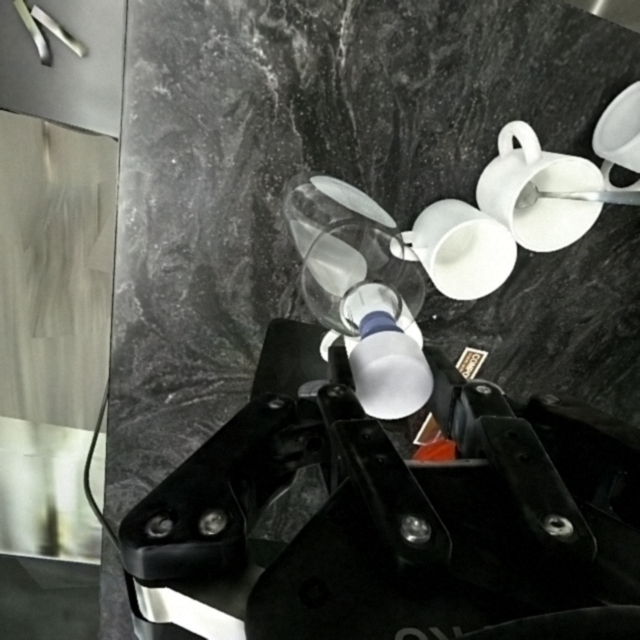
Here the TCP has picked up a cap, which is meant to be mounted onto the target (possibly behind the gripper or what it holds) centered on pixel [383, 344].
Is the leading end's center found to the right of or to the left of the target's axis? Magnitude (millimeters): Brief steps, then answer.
Leading end at (385, 363), target at (383, 344)
Gap along the axis ≈ 8.4 mm
Pushed straight on, it lands at (381, 351)
Its miss has a component of 3.7 px left
Scale that way ≈ 2.31 px/mm
Offset = 3.7 / 2.31 = 1.6 mm
Answer: 1.6 mm left
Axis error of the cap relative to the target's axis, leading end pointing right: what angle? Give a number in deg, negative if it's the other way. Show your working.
Leading end at (385, 363)
10 mm back along its center line: (389, 377)
If it were straight, that would be at (389, 378)
The difference has a component of 0.2 px right
At about 2.53 px/mm, that's 0.2 / 2.53 = 0.1 mm
Its back end leans asin(0.1 / 10) = 1° that way, so its leading end points left
Answer: -1
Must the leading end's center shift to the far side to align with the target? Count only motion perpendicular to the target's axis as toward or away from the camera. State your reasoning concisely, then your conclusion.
Leading end at (385, 363), target at (383, 344)
Gap along the axis ≈ 8.4 mm
Pushed straight on, it lands at (381, 351)
Its miss has a component of 6.1 px to the far side
Scale that way ≈ 1.88 px/mm
Offset = 6.1 / 1.88 = 3.2 mm
Answer: No
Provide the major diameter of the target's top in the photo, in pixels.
48
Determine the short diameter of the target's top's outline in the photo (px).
39
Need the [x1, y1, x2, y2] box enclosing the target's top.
[359, 324, 407, 364]
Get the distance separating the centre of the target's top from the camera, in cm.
17.5 cm
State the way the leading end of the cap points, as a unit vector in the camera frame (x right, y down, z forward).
[-0.05, -0.49, 0.87]
